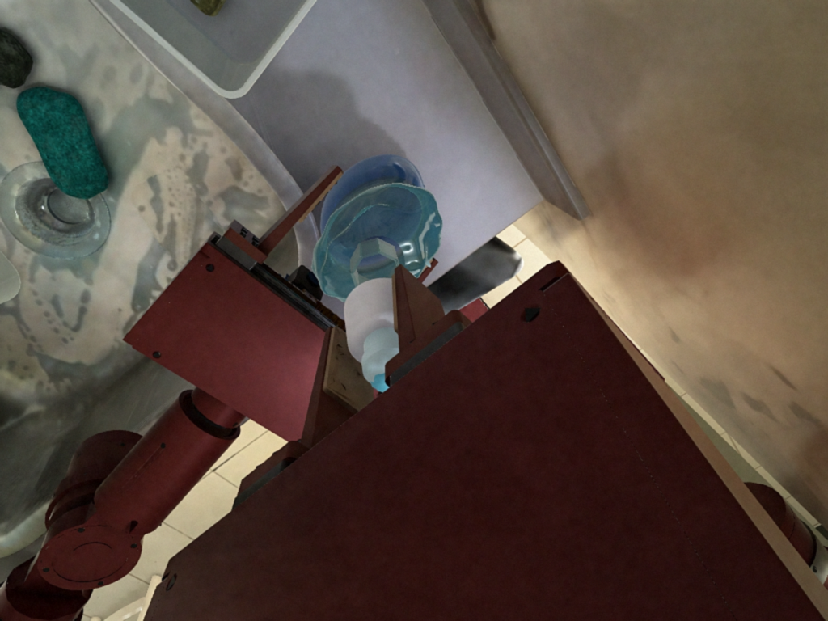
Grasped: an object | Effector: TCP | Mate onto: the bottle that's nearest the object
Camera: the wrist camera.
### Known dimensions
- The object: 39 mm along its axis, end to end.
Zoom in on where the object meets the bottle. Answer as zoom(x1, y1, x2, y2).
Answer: zoom(310, 210, 470, 370)
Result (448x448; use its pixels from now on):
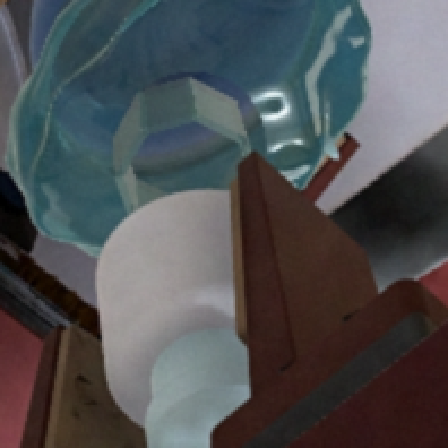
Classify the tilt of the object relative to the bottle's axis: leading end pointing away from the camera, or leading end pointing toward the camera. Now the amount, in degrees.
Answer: toward, 12°
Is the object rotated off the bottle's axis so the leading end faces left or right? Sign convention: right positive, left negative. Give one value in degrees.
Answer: -2
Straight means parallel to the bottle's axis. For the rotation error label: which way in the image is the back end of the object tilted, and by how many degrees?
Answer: Right, 2°
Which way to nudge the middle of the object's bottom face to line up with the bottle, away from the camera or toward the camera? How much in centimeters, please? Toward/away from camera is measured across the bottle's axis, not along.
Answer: away, 0.04 cm
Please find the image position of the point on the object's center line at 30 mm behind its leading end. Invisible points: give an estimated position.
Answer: [226, 413]
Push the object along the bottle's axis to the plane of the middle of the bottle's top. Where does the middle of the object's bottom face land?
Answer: [186, 181]
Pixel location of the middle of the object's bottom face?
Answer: [199, 274]
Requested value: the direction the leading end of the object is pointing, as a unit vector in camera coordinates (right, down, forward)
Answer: [-0.17, -0.62, 0.77]
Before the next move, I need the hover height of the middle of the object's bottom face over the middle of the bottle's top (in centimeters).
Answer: 3.68 cm
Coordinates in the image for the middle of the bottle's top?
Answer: [188, 182]
